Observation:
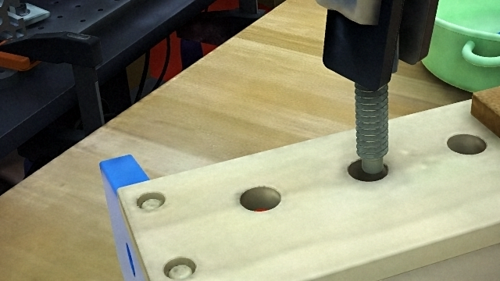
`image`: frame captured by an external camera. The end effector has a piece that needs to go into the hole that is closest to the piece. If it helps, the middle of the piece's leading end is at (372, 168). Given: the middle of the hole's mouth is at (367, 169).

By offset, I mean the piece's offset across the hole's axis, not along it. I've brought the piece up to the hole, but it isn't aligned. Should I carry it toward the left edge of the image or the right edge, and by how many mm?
The left edge, 1.7 mm
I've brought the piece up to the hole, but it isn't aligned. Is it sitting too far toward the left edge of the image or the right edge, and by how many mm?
The right edge, 1.7 mm
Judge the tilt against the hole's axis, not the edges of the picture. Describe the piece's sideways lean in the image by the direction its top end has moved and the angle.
Left, 2°
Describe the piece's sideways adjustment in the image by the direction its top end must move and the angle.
Right, 2°
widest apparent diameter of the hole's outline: 40 px
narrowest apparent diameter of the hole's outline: 23 px
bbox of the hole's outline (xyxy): [347, 158, 387, 181]
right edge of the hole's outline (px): (388, 170)
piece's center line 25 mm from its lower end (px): (371, 107)
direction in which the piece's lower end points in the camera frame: [0.10, 0.84, 0.54]
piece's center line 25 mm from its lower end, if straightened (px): (374, 107)
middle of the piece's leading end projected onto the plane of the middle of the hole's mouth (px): (372, 171)
